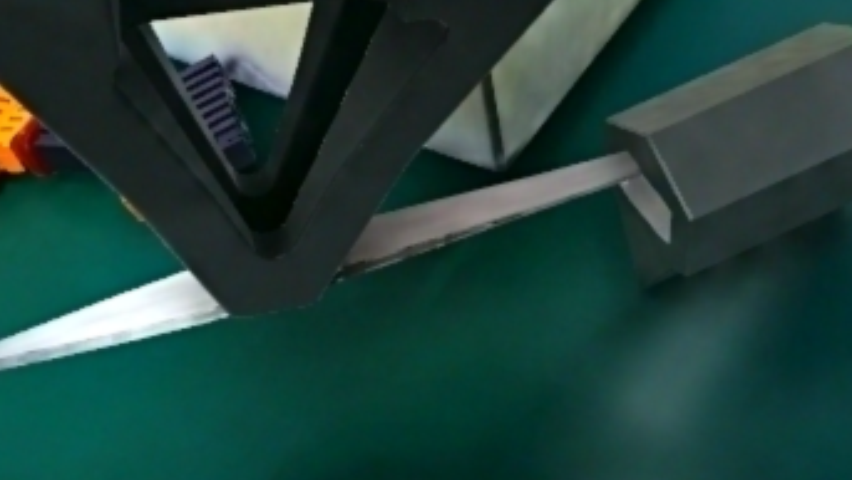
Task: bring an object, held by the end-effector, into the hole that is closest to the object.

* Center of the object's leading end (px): [633, 163]
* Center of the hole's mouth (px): [643, 197]
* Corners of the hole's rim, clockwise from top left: [622, 154], [667, 207], [665, 240], [622, 187]
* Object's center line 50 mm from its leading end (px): [341, 252]
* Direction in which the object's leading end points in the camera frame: [0.96, -0.29, 0.05]
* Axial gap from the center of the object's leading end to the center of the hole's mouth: 0.3 mm
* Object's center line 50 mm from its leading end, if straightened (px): [354, 287]
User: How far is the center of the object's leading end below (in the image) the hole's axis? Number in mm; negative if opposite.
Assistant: -5.8
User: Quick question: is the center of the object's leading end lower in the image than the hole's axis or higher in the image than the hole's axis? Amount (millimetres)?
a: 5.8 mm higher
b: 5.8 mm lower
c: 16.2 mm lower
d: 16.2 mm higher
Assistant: a
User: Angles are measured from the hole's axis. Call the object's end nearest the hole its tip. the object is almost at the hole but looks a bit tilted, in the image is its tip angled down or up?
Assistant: its tip is angled down.
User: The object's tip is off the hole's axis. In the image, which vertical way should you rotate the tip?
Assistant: Up
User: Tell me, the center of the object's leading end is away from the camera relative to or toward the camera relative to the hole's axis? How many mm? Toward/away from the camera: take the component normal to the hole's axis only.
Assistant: Toward, 3.2 mm
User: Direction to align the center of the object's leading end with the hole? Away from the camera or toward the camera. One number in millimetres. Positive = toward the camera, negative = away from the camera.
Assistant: -3.2
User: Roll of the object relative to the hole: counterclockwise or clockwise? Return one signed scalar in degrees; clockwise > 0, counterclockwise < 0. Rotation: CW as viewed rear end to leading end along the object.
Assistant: -2
